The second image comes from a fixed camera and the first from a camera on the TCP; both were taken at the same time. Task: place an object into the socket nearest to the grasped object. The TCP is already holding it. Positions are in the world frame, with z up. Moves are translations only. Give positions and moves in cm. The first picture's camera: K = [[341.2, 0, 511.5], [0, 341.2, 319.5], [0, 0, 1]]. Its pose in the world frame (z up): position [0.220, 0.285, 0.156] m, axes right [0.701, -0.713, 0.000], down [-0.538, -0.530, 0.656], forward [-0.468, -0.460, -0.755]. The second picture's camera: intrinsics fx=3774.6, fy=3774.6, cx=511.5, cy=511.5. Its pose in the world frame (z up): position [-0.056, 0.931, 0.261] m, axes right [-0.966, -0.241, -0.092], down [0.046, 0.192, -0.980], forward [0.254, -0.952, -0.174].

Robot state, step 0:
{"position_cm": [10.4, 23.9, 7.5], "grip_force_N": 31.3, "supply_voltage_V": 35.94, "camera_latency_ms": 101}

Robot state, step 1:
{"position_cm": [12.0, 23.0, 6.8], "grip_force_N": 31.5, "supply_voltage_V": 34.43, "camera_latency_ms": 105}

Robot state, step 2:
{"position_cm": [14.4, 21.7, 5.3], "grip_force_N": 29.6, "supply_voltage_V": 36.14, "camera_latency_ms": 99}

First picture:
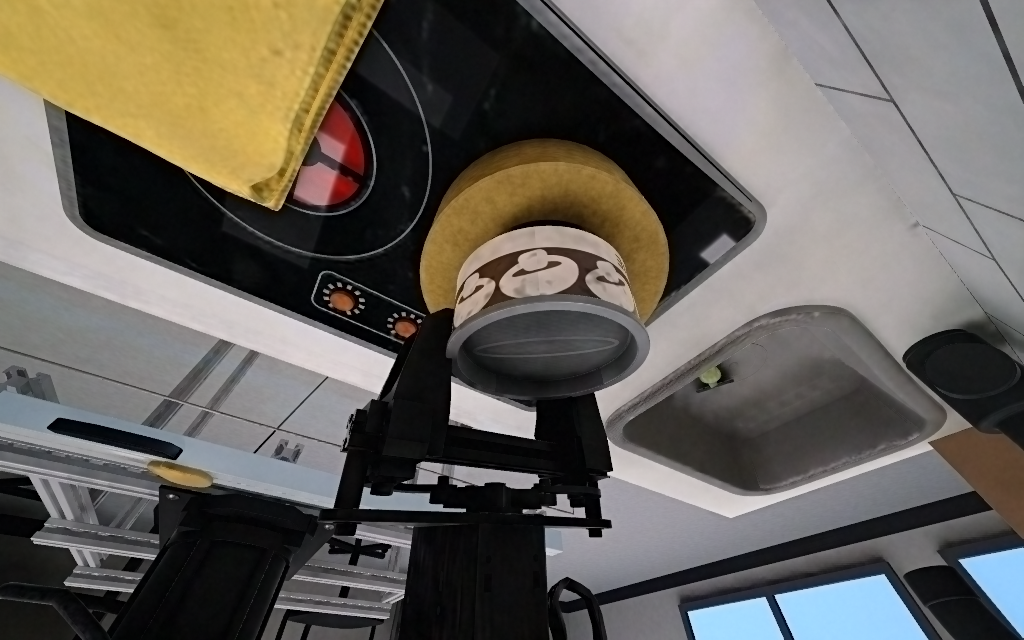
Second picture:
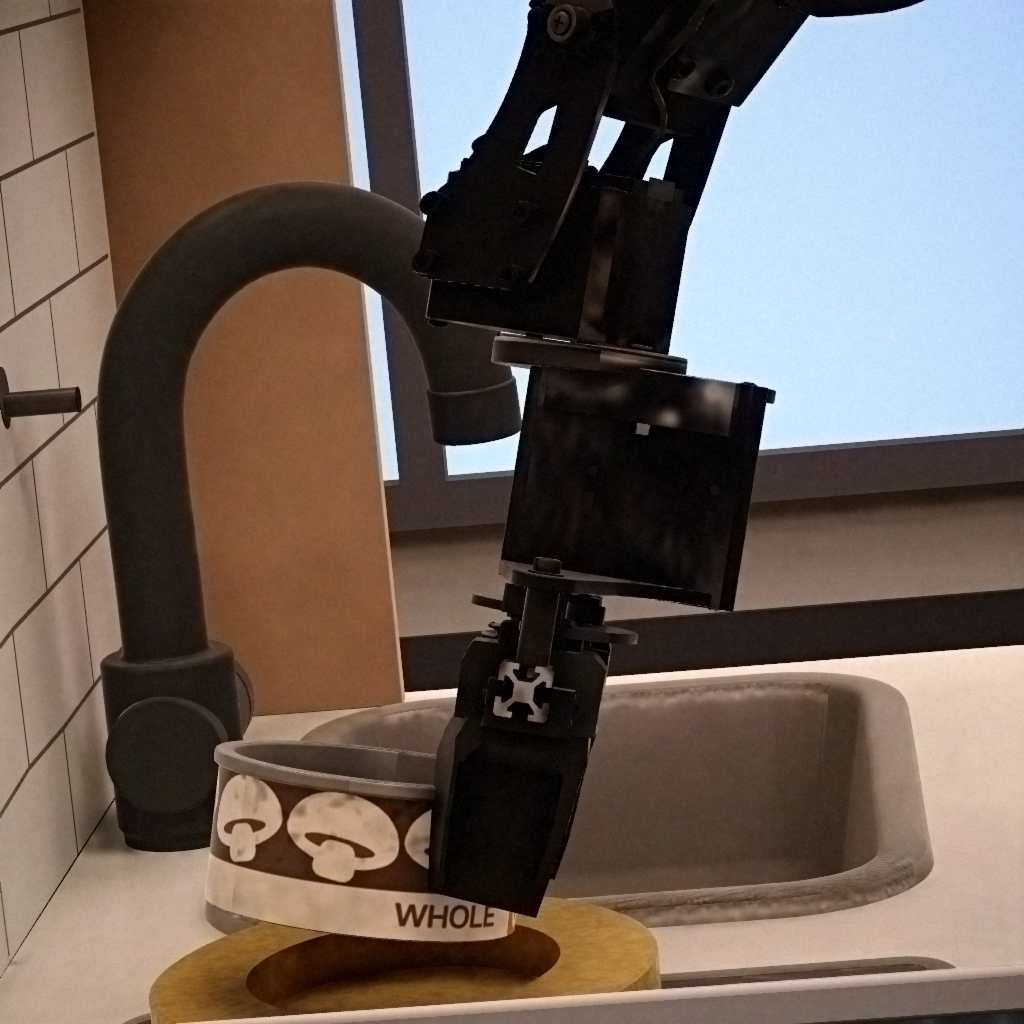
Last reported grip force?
29.6 N
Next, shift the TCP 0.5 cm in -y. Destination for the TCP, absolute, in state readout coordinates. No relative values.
[14.4, 21.2, 5.3]
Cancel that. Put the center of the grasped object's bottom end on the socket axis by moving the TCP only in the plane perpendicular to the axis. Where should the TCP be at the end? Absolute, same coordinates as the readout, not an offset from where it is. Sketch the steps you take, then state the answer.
Now at [14.4, 21.7, 5.3]
Move by [-0.5, -0.9, 0.0]
x: 14.4 - 0.5 = 13.9
y: 21.7 - 0.9 = 20.8
z: 5.3 + 0.0 = 5.3
Answer: [13.9, 20.8, 5.3]
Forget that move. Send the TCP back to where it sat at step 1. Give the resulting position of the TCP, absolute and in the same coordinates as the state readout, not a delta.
[12.0, 23.0, 6.8]
